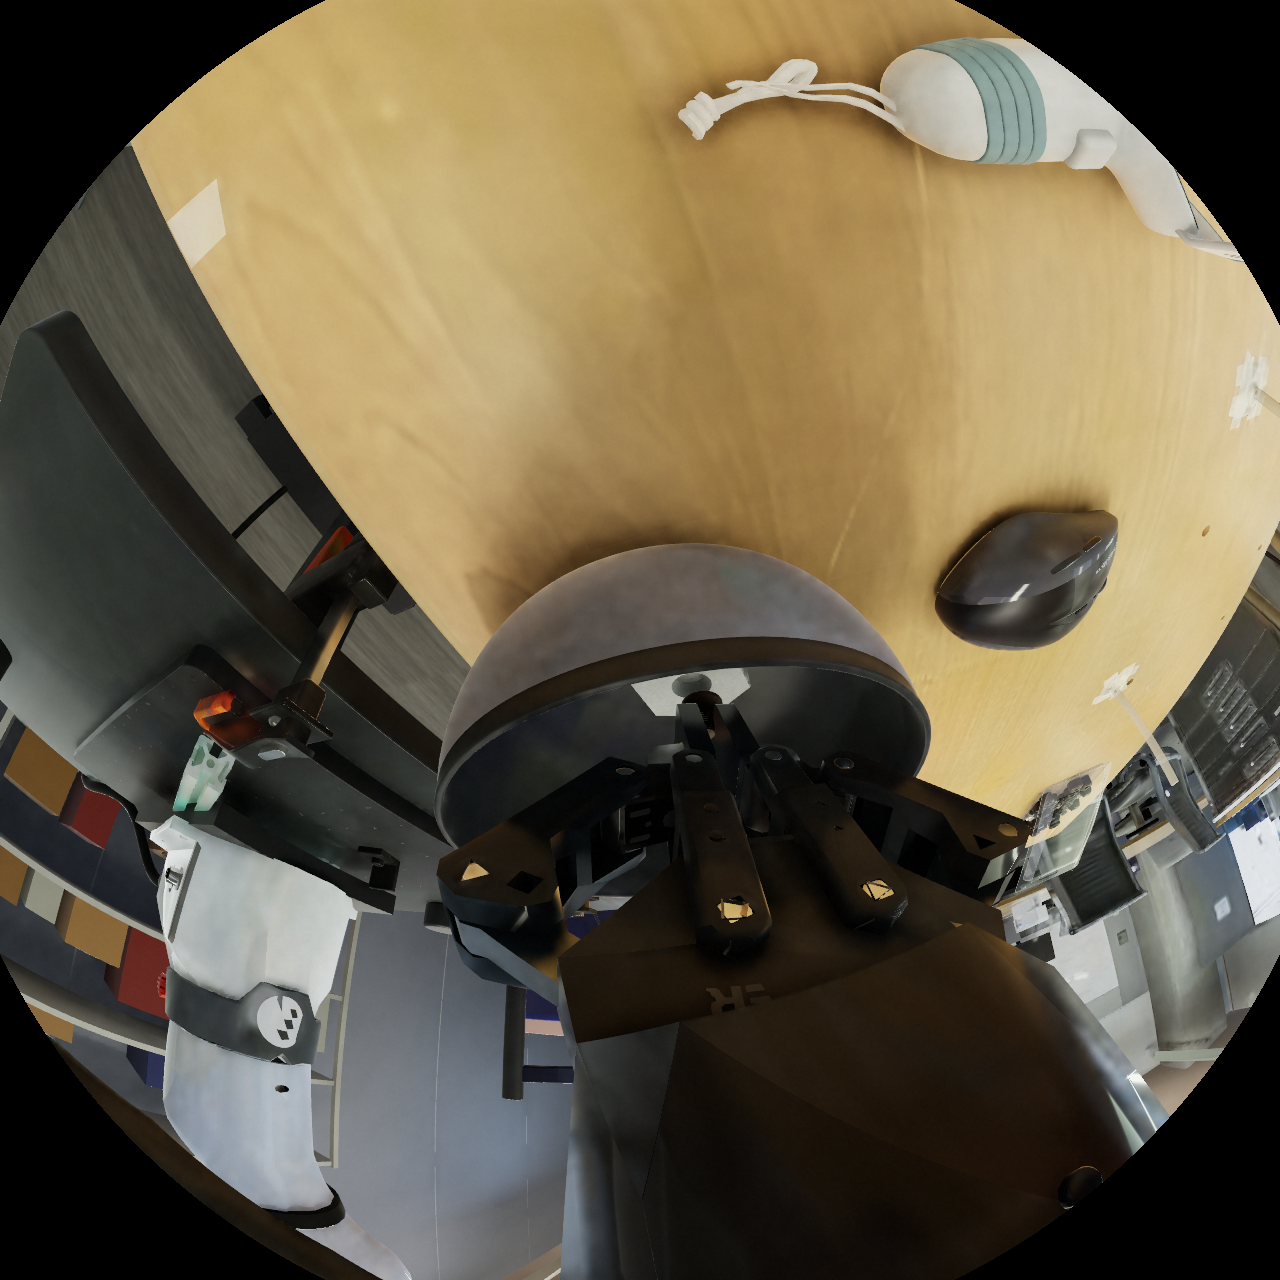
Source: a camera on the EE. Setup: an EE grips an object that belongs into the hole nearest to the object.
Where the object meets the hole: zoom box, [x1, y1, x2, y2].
[630, 600, 770, 740]
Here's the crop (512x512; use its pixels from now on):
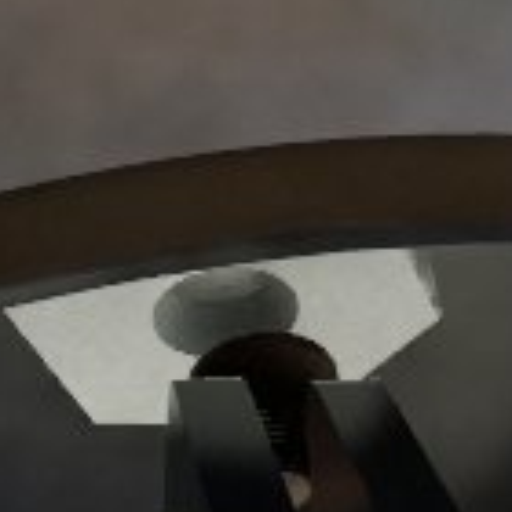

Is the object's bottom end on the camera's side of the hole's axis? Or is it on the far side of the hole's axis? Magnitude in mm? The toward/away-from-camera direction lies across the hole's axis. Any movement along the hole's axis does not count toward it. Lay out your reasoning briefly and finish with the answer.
Leading end at [261, 380], hole at [225, 314]
Gap along the axis ≈ 15.4 mm
Pushed straight in, it lands at [246, 261]
Its miss has a component of 50.3 px towards the camera
Scale that way ≈ 5.88 px/mm
Offset = 50.3 / 5.88 = 8.6 mm
=> camera's side, 8.6 mm

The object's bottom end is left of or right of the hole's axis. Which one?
right
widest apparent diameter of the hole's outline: 147 px
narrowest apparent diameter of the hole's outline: 90 px
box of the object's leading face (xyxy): [185, 329, 337, 427]
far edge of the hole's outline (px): [231, 358]
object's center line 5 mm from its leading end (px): [266, 419]
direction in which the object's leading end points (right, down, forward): [-0.02, -0.67, 0.74]
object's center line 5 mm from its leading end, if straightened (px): [266, 421]
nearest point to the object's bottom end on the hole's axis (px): [238, 431]
